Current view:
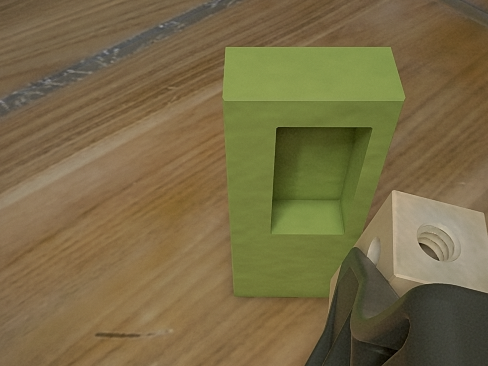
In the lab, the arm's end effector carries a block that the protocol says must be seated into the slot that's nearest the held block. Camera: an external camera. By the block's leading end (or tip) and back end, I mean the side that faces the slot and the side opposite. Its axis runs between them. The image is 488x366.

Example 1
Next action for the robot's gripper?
Tilt the block's back end 9 degrees right and 3 degrees away from the camera, pivoting on its leading end. Twist it 11 degrees counterclockwise, as seen from its back end. Move the block 2.5 cm left and 1.4 cm toward the camera. Then guide it straight in.

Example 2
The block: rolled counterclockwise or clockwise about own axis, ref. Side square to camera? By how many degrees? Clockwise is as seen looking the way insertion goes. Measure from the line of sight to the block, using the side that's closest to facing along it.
clockwise, 24 degrees

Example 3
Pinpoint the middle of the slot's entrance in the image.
(314, 187)

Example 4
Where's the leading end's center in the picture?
(397, 249)

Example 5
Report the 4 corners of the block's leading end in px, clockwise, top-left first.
(392, 188), (485, 211), (400, 296), (330, 278)

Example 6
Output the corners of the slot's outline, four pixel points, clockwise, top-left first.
(276, 126), (373, 127), (344, 234), (270, 234)

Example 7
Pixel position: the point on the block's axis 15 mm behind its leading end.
(398, 287)

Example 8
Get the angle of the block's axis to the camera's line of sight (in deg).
57 degrees

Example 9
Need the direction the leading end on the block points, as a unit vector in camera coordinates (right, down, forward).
[0.17, -0.76, 0.63]

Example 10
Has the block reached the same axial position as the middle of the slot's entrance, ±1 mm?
no

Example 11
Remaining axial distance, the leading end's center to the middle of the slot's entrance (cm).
2.2 cm

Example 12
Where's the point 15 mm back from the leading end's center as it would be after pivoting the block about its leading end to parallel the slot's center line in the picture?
(405, 288)

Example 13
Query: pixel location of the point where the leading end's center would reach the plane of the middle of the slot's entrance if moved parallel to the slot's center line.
(386, 199)

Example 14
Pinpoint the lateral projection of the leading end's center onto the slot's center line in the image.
(319, 238)
